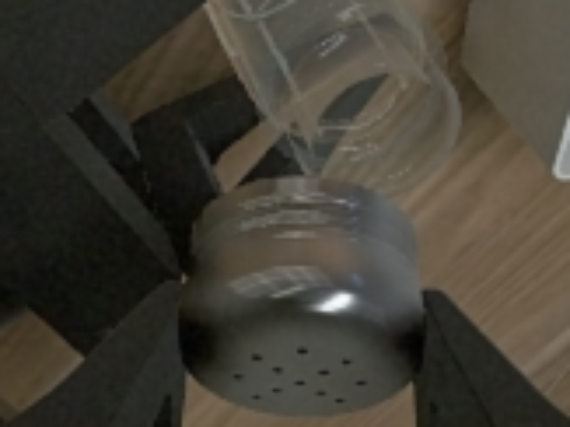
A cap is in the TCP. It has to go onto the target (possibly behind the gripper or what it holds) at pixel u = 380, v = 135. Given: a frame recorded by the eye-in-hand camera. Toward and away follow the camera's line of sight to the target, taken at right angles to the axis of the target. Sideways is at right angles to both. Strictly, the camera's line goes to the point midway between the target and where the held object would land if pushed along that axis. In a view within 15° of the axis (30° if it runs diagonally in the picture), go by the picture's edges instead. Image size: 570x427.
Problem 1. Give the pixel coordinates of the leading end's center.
(304, 245)
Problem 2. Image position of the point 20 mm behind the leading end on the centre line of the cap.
(300, 373)
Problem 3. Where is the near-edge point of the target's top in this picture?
(353, 69)
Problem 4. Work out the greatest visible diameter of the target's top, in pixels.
172 px
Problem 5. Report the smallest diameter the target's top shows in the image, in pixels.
131 px
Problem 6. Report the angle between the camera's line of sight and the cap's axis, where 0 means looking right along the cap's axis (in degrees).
56°
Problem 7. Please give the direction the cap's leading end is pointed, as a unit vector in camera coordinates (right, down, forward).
[0.04, -0.73, 0.69]
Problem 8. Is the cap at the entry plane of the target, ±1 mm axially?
No
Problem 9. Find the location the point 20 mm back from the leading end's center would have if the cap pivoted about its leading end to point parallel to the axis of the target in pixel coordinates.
(343, 350)
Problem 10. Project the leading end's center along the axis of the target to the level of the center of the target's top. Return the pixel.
(271, 158)
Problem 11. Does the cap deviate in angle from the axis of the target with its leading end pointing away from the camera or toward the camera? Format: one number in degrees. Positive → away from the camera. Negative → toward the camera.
-7
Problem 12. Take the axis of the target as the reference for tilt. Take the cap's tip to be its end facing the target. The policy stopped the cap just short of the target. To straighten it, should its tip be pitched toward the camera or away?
Its tip should be pitched away from the camera.
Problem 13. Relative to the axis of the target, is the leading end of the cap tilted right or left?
Right
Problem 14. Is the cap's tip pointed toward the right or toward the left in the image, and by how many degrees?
Toward the right, 19°
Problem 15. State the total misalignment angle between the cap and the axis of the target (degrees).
20°
